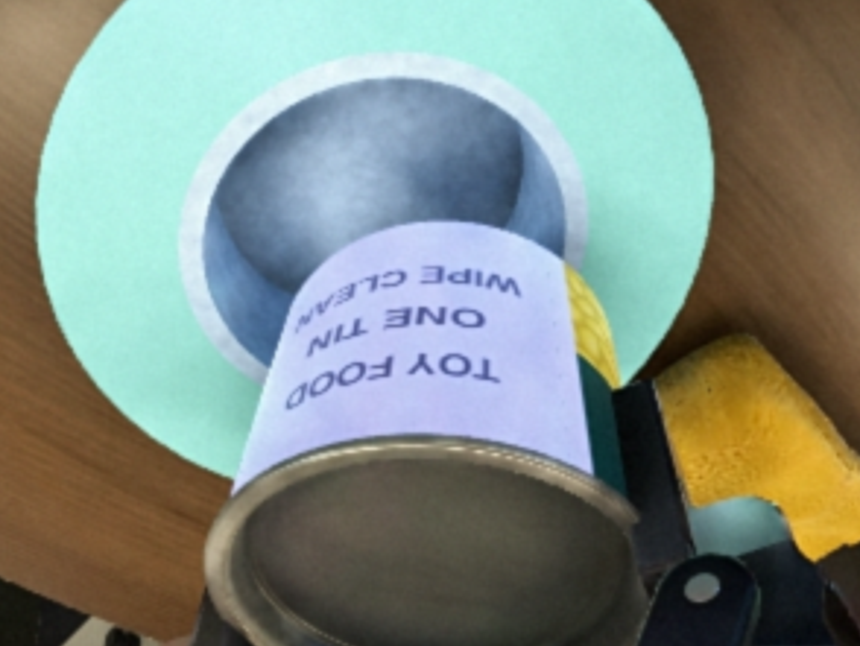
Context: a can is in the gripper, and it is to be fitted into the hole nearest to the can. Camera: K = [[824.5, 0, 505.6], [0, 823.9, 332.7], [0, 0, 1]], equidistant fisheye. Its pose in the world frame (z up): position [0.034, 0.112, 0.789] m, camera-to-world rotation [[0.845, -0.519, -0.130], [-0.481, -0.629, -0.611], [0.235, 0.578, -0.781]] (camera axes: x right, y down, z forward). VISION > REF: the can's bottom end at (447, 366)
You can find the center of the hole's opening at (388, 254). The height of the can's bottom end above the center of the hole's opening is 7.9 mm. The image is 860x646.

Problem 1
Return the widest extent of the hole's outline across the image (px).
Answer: 367
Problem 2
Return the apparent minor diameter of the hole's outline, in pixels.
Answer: 315
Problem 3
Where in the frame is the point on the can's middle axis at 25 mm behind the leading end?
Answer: (441, 458)
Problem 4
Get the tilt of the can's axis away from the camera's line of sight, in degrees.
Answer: 38
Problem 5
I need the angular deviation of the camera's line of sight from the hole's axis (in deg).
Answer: 31
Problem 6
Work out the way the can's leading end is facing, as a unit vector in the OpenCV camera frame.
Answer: [-0.02, -0.58, 0.81]
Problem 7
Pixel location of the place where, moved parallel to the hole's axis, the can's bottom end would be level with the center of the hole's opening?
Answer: (440, 342)
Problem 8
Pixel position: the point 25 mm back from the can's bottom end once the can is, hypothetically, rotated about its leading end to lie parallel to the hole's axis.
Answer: (474, 456)
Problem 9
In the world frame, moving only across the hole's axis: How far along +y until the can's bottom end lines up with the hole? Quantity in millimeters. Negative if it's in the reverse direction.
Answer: 23
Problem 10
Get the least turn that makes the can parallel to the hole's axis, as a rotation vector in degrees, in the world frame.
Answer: [7, 11, 0]
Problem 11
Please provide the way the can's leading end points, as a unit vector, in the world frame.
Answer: [0.18, -0.12, -0.98]
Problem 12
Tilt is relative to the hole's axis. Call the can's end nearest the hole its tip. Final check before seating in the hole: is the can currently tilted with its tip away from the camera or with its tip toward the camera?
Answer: It is tilted with its tip 3° away from the camera.
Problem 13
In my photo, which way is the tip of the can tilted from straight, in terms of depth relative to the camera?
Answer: Away from the camera
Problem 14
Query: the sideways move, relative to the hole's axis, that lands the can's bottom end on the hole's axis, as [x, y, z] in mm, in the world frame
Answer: [3.2, 23.2, 0.0]
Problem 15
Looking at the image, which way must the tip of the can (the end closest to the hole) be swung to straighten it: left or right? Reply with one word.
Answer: left
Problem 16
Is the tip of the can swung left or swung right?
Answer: It's swung right.
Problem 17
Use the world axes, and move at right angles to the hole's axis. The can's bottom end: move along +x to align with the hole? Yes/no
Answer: Yes
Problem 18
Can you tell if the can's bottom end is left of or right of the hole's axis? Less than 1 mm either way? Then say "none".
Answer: Right
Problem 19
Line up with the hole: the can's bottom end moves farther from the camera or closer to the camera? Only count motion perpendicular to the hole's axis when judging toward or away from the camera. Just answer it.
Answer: Closer
